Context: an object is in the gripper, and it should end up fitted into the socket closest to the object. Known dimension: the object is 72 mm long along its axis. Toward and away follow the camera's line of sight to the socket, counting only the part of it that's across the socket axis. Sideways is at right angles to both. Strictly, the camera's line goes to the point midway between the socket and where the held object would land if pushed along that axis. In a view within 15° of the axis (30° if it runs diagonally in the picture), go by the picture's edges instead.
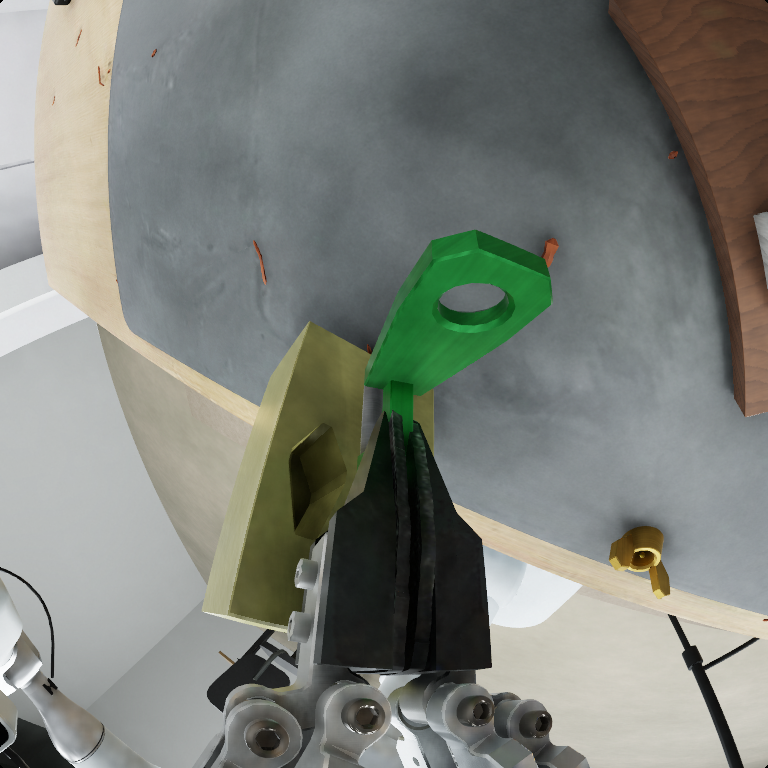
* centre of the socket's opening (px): (316, 477)
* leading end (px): (369, 418)
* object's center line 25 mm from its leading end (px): (400, 388)
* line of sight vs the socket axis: 32.9°
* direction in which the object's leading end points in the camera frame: [-0.34, 0.38, 0.86]
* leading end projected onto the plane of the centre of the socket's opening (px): (351, 433)
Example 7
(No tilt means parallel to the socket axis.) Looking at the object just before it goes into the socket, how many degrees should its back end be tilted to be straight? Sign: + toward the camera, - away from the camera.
-19.4°
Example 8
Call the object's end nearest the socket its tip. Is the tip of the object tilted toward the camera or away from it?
away
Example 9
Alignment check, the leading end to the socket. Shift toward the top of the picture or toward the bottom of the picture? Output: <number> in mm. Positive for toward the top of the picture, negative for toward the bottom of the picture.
-4.2
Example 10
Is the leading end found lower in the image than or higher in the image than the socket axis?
higher
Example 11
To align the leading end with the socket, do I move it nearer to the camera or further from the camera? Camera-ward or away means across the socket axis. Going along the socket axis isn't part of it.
nearer
